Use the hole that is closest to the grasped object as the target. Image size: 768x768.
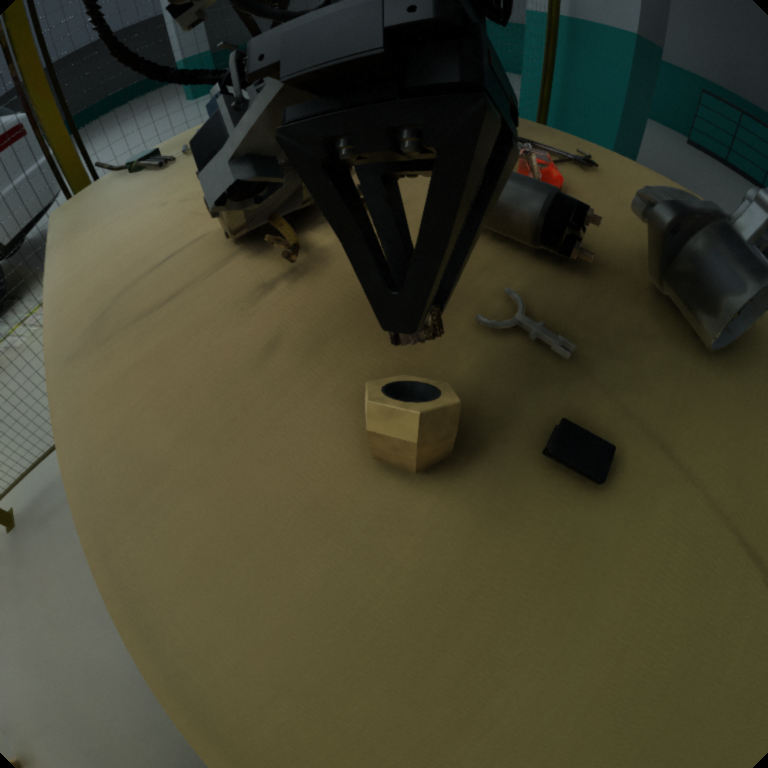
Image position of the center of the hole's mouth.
[411, 390]
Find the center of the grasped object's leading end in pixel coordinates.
[417, 337]
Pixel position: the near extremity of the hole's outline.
[410, 401]
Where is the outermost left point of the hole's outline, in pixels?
[384, 388]
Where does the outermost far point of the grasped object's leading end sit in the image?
[418, 332]
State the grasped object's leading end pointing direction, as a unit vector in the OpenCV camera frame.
[0.23, 0.93, 0.30]
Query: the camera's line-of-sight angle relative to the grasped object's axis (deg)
78°
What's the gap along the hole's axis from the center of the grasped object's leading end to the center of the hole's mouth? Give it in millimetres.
21 mm
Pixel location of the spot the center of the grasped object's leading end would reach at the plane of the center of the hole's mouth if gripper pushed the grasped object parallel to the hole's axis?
[414, 389]
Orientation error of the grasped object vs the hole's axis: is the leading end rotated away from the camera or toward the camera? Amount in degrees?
0°
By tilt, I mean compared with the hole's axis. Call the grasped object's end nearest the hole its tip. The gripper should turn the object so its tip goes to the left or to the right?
So the tip goes to the left.
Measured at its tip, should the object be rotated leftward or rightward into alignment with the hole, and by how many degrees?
Leftward, 15°
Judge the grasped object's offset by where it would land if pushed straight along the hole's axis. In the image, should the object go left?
Yes
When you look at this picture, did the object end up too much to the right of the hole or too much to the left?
right
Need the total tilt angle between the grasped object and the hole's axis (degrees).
16°
